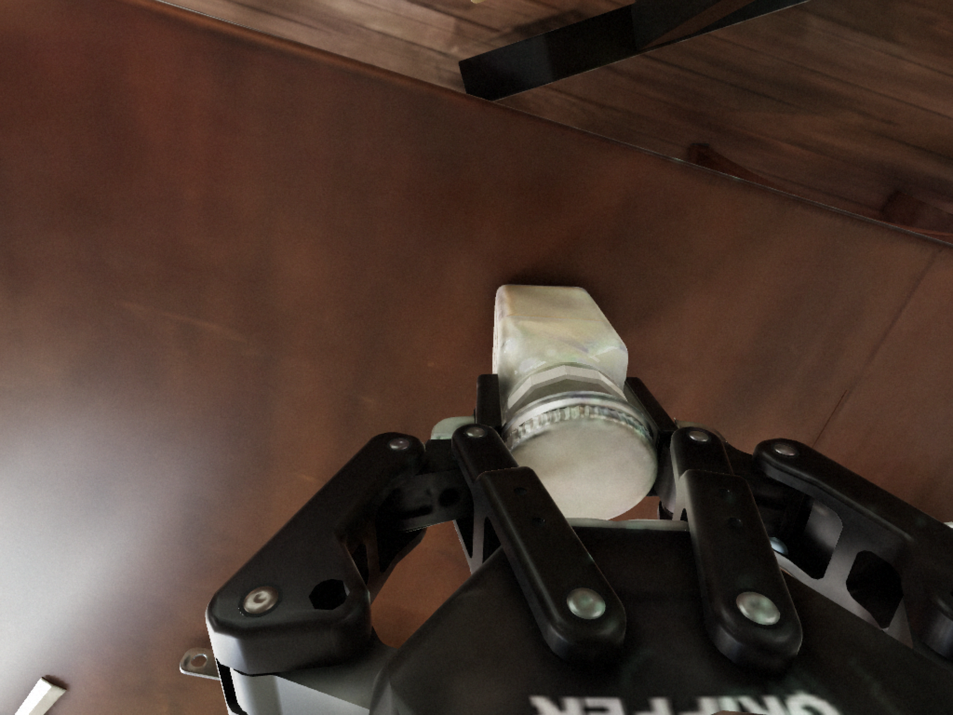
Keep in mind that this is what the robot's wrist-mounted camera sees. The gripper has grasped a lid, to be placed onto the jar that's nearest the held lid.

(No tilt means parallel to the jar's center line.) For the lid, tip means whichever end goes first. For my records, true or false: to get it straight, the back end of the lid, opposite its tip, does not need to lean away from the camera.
True
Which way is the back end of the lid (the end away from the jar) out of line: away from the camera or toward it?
Away from the camera
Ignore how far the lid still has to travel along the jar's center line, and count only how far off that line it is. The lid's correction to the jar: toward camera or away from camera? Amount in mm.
Toward camera, 1.8 mm.
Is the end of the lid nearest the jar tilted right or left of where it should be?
right
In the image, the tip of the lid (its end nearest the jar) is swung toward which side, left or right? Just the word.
right
